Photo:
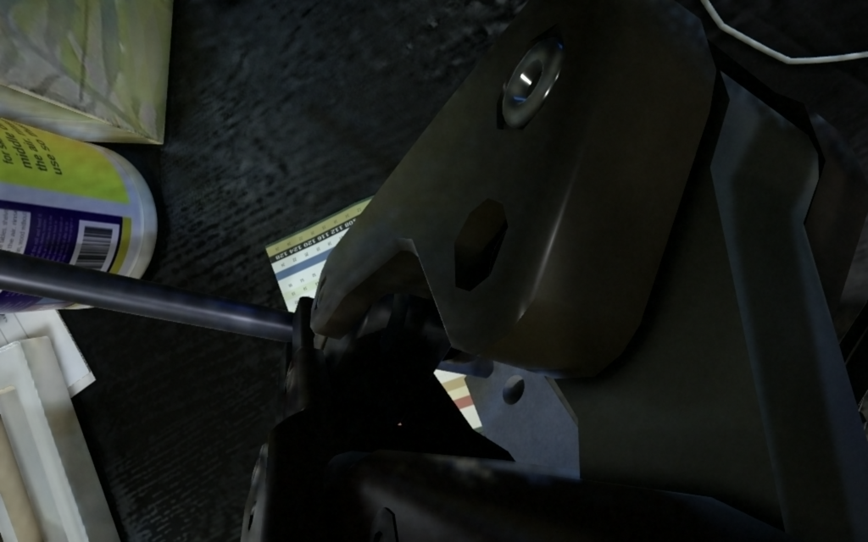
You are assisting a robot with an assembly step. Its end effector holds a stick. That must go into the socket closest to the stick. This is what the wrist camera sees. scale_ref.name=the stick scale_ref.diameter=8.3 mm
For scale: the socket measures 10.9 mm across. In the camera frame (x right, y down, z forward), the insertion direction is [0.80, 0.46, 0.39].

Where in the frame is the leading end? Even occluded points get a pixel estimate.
(488, 366)
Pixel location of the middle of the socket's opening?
(513, 389)
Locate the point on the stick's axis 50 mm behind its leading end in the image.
(348, 338)
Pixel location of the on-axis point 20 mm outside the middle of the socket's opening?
(470, 368)
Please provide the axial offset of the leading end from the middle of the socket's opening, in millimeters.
15 mm
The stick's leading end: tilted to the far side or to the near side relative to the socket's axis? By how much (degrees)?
far side, 1°
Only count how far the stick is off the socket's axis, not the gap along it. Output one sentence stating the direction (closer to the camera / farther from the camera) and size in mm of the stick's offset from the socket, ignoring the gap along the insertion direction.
The stick is 1 mm closer to the camera.
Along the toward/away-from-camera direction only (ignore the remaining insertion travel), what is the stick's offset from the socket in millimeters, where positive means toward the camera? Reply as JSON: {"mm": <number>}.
{"mm": 1}
